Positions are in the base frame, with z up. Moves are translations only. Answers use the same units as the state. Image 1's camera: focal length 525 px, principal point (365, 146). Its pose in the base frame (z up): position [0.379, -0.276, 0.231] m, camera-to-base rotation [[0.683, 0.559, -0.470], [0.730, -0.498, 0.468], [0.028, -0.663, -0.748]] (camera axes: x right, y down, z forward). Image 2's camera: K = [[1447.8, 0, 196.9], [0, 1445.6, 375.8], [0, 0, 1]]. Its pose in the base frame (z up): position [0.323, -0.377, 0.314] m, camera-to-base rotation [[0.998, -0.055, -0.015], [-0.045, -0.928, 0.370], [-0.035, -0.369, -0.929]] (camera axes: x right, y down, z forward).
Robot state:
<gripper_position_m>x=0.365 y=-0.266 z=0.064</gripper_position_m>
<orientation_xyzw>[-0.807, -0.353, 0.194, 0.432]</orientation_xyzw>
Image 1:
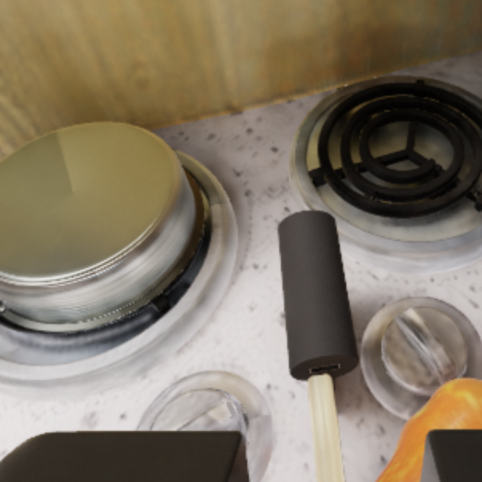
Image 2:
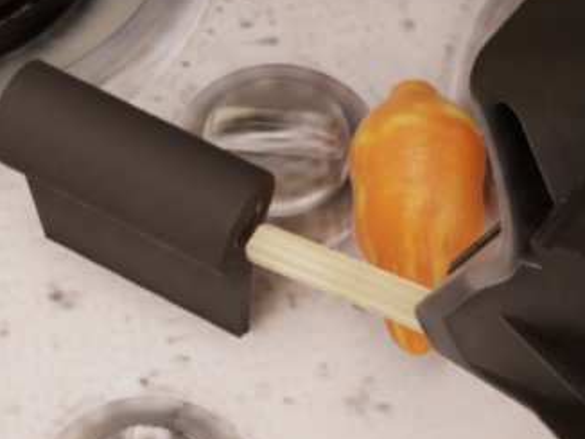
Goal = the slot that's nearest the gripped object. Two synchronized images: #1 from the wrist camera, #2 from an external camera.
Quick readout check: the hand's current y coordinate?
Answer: -0.266
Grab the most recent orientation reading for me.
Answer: [-0.807, -0.353, 0.194, 0.432]
